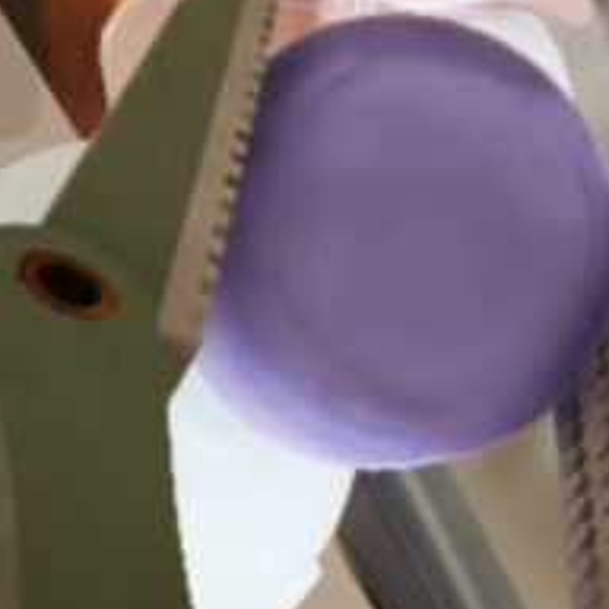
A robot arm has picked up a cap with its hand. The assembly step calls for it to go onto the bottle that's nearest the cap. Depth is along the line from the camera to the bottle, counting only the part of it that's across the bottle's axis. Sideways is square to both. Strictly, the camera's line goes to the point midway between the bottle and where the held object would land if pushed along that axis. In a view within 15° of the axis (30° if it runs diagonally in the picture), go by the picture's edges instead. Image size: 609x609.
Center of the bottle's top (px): (241, 325)
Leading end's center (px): (371, 255)
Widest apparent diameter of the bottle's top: 344 px
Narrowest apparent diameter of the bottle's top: 316 px
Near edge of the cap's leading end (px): (190, 359)
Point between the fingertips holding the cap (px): (415, 187)
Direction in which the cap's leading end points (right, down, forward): [-0.25, 0.17, 0.95]
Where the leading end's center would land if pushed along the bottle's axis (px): (273, 310)
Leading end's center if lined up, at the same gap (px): (335, 271)
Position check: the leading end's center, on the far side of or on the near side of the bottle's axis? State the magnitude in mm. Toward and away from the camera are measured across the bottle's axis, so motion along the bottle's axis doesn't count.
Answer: 4 mm to the far side
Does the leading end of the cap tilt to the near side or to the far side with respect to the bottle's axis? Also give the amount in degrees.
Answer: 7° to the far side
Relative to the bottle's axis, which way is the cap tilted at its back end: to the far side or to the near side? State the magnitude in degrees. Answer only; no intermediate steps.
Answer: 7° to the near side
